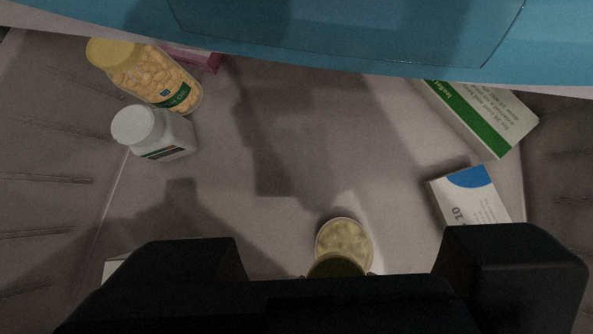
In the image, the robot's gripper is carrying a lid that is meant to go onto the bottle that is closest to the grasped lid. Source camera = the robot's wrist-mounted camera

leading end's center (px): [336, 286]
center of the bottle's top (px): [347, 258]
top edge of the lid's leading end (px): [335, 251]
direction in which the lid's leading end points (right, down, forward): [0.01, 0.30, 0.95]
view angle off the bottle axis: 14°

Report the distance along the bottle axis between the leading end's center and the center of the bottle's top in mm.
Can't tell exactly from nearly end-on: probably 21 to 42 mm. A side view would help.
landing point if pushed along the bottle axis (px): [333, 271]
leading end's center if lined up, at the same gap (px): [352, 271]

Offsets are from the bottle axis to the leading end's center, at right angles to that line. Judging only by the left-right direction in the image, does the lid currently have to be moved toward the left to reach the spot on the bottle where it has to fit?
No

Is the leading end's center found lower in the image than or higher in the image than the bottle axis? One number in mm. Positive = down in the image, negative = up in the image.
8.0

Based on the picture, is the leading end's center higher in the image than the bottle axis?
no
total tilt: 1°
